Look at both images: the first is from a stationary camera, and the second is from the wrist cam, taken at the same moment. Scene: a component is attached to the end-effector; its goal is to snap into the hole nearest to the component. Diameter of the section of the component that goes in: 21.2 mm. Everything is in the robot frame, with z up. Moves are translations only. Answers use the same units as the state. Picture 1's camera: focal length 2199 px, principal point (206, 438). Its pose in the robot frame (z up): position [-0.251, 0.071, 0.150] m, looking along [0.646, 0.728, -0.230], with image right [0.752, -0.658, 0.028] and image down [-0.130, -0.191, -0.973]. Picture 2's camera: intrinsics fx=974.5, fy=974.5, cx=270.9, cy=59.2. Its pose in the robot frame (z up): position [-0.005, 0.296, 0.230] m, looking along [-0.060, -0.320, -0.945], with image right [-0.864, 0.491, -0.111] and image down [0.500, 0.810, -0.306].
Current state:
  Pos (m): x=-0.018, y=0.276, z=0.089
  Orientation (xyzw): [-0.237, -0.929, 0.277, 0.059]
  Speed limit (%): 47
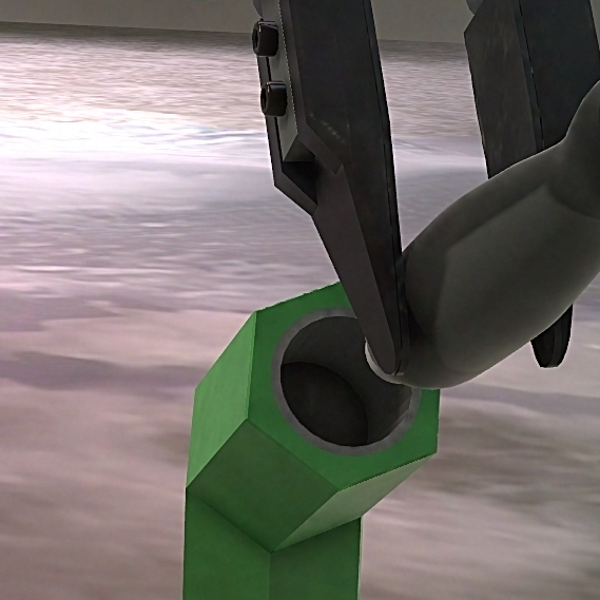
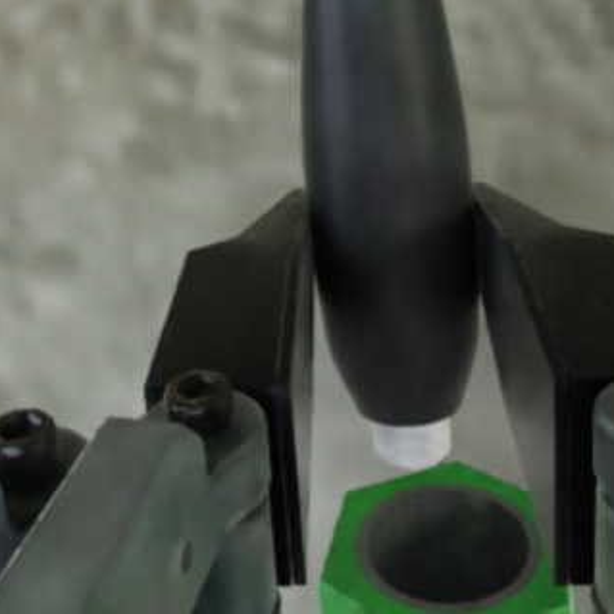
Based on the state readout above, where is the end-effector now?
x=-0.018, y=0.276, z=0.089

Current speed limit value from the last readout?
47%

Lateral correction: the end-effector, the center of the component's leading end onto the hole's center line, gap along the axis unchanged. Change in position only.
x=-0.003, y=0.002, z=0.000

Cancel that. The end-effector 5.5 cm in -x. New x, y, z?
x=-0.073, y=0.276, z=0.089
